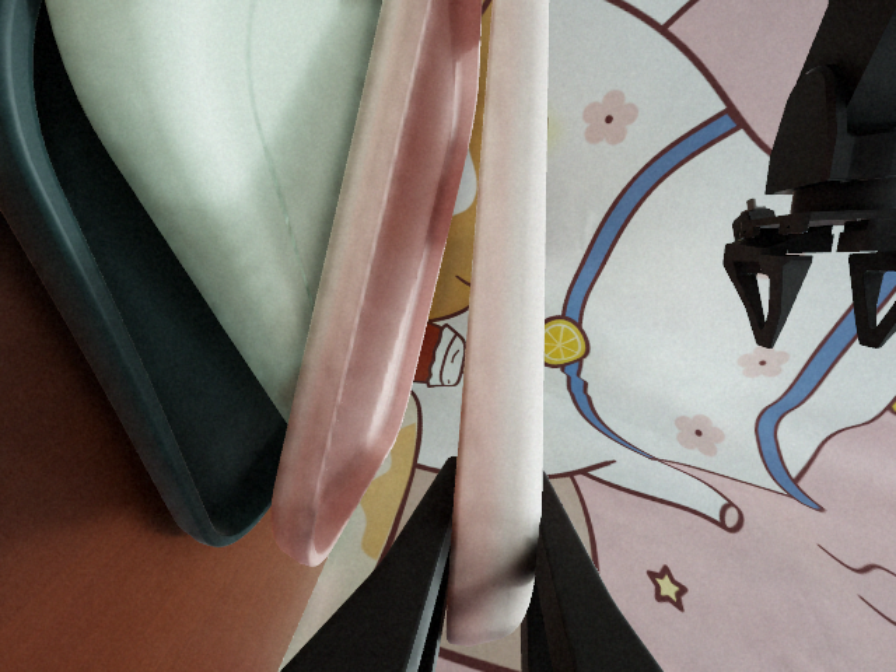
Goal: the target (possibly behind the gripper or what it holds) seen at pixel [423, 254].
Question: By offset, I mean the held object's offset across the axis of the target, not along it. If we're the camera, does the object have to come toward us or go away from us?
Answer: away from us
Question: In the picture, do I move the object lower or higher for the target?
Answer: Move it lower in the picture.
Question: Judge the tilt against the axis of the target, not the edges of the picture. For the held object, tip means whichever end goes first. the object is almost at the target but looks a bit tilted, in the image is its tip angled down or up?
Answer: its tip is angled down.
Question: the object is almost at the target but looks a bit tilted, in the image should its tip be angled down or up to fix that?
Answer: its tip should be angled up.
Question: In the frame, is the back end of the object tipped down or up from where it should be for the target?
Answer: up
